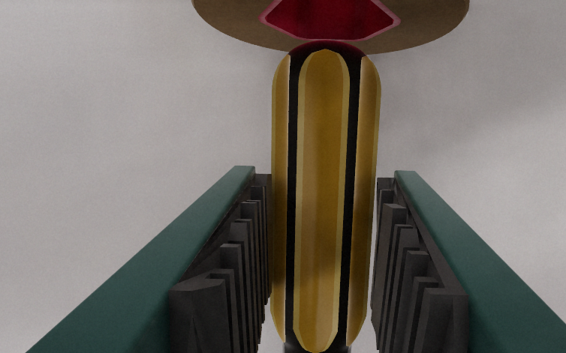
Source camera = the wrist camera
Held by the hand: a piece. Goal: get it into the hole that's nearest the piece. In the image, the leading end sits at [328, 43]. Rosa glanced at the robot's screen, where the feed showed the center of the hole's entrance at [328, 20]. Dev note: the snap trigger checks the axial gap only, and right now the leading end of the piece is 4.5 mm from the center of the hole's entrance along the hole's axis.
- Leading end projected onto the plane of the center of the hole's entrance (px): [329, 16]
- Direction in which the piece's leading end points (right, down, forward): [0.03, -0.98, -0.22]
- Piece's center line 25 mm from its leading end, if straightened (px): [323, 178]
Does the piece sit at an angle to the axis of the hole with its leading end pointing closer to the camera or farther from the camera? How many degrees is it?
1° closer
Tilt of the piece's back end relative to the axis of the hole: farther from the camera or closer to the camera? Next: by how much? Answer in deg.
1° farther
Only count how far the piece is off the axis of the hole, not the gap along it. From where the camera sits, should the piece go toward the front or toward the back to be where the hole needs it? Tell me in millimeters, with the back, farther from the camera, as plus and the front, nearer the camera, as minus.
+2 mm
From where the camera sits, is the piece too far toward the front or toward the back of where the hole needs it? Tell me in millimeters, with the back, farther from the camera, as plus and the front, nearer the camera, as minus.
-2 mm
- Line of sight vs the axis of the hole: 72°
